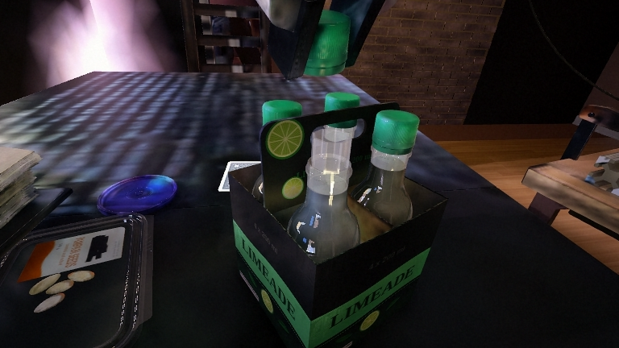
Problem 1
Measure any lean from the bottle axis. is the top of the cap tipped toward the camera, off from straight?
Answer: yes

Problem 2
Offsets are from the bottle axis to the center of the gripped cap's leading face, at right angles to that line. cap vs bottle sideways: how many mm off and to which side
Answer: 9 mm, left

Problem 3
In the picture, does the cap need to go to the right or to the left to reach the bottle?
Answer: It needs to go to the right.

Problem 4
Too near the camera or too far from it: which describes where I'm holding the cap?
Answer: Too far from it.
